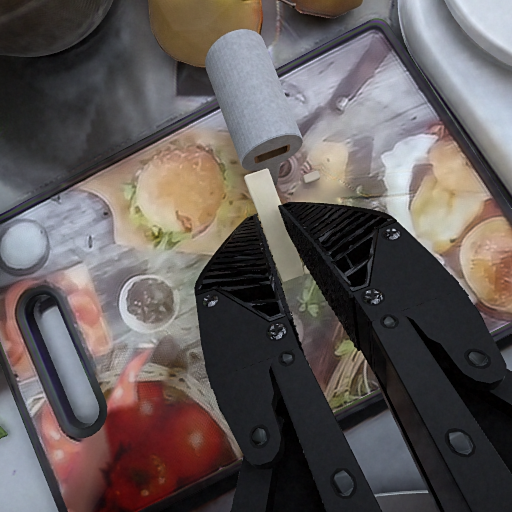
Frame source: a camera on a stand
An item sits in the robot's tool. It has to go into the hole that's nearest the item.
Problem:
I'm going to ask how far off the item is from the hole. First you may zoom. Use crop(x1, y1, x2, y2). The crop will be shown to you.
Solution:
crop(150, 100, 330, 280)
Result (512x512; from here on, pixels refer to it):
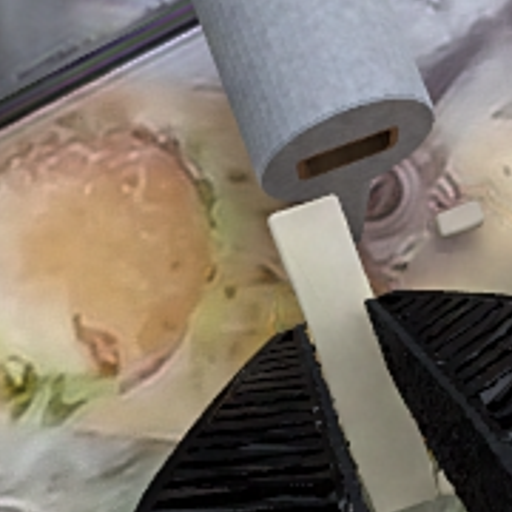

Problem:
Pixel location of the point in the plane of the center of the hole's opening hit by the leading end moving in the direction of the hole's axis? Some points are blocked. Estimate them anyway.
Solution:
(287, 169)

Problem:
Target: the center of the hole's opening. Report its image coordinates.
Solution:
(347, 154)

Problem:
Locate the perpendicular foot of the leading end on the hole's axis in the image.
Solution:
(360, 188)

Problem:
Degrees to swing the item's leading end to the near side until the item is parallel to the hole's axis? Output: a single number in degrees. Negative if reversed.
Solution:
-17.2

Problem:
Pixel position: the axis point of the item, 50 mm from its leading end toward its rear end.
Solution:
(402, 494)

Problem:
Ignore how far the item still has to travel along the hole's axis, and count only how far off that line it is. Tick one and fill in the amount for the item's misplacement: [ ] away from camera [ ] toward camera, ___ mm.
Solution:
Toward camera, 3.8 mm

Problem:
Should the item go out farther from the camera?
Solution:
Yes

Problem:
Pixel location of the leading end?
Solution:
(300, 204)

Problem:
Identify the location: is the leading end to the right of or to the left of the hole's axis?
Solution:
left

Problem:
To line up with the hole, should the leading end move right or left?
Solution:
right

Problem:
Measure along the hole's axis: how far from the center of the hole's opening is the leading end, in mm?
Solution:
6.1 mm

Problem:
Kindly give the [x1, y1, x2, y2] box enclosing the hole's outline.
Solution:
[303, 127, 391, 178]

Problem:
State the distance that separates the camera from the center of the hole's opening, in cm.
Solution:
14.6 cm

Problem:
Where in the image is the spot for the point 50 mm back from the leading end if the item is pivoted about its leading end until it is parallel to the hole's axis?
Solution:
(412, 505)

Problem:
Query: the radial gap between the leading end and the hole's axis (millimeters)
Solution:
10.5 mm
